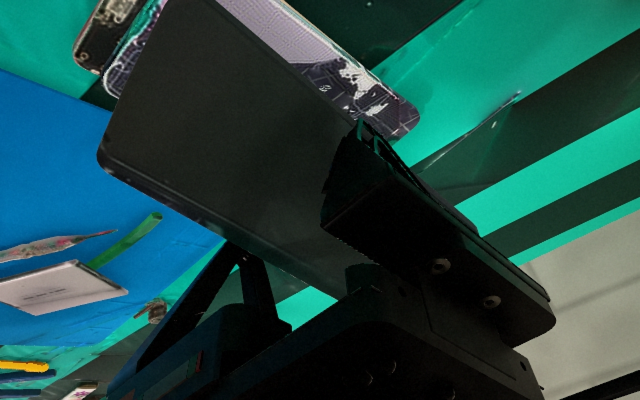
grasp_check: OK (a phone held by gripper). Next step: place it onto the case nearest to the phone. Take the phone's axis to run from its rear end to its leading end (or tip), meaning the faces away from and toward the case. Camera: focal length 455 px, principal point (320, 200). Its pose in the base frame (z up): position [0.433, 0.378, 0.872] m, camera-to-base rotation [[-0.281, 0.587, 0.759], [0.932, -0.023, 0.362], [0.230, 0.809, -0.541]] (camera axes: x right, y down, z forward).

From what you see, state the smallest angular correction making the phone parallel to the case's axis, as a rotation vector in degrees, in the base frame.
[-17, 10, 0]
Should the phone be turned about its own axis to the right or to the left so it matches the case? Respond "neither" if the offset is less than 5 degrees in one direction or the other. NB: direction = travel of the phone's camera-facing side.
neither
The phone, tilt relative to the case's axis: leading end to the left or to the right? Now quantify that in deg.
Right, 11 degrees
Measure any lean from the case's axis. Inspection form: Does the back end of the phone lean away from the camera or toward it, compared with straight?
The back end leans 16° toward the camera.
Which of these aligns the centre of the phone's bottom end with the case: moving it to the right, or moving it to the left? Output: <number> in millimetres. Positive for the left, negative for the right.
-2.4
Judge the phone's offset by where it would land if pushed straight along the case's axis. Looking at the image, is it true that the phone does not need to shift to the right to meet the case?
No
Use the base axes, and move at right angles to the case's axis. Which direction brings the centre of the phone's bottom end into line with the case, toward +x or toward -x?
+x
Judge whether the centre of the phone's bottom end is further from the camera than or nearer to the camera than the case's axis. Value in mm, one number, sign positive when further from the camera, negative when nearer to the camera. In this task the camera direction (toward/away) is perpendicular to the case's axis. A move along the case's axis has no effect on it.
-9.1
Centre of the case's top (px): (289, 106)
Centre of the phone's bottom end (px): (306, 192)
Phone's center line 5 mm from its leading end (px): (306, 200)
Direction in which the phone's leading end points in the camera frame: [0.00, -0.67, 0.75]
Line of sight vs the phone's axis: 41 degrees
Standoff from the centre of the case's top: 58.2 mm
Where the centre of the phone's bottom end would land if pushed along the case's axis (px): (280, 94)
